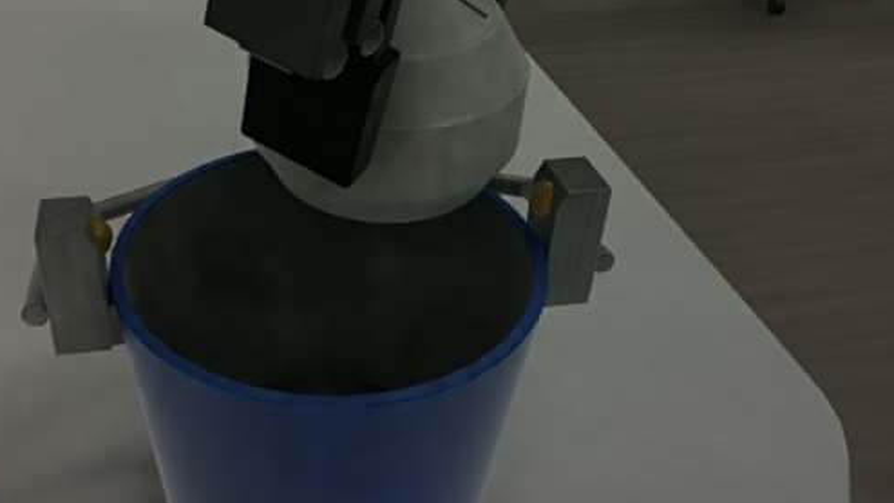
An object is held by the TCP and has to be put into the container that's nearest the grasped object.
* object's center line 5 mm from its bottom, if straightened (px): [382, 136]
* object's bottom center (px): [380, 161]
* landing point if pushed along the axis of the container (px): [380, 168]
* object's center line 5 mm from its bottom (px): [382, 137]
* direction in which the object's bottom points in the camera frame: [0.00, 0.81, 0.58]
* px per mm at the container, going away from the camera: 3.9

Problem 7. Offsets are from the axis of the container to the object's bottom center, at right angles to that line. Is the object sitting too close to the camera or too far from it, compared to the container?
Too far
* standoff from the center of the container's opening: 1.4 mm
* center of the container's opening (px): [327, 248]
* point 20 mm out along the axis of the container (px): [329, 134]

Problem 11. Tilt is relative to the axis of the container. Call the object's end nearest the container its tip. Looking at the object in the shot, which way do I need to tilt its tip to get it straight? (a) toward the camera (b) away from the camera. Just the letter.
a

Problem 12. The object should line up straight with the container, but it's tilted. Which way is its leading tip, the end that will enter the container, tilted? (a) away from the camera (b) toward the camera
a
